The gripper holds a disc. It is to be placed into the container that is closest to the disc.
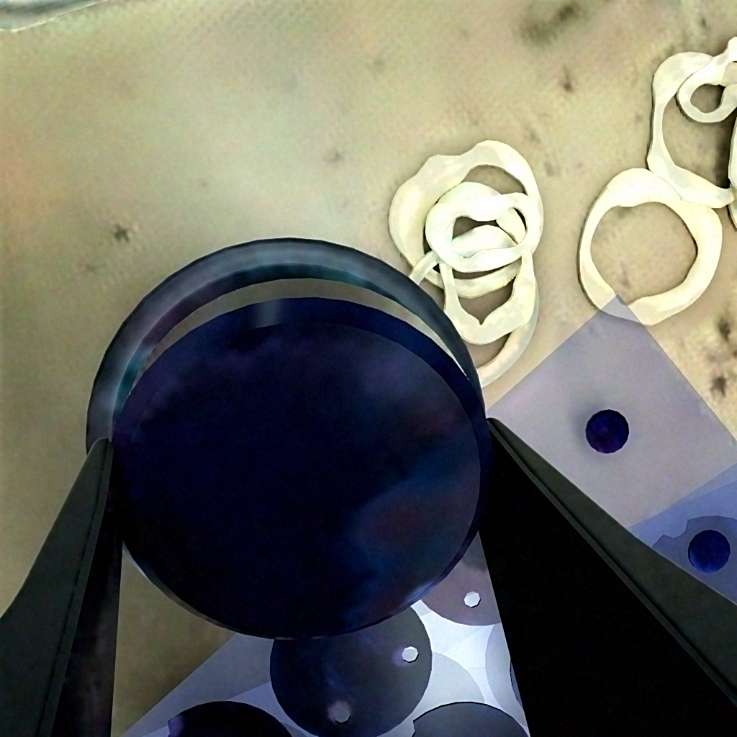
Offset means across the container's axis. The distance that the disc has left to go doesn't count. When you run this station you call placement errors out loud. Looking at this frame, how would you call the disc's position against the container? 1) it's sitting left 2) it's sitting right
2
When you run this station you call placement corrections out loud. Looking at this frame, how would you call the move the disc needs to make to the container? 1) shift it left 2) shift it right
1
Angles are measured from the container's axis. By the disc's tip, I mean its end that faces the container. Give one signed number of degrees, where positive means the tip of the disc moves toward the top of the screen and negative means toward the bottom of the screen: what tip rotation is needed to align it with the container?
-16
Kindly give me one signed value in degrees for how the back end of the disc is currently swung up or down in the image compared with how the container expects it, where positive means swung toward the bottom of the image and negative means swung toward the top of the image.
+16°
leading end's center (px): [303, 450]
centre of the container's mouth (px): [292, 440]
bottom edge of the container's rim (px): [293, 610]
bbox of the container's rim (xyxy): [114, 267, 460, 608]
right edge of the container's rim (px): [463, 436]
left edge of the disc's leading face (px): [120, 454]
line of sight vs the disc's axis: 26°
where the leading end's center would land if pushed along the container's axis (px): [300, 439]
